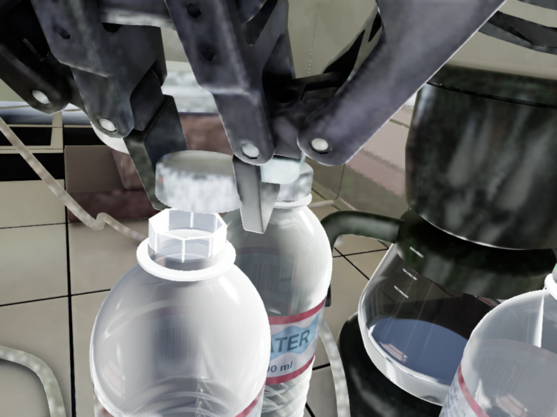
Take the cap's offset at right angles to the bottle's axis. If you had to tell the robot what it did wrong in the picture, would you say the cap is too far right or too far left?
I'd say it's too far right.
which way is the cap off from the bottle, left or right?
right
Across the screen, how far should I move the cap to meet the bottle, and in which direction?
4.1 mm to the left
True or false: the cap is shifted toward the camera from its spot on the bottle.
False
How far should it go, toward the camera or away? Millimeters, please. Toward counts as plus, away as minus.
+5.8 mm
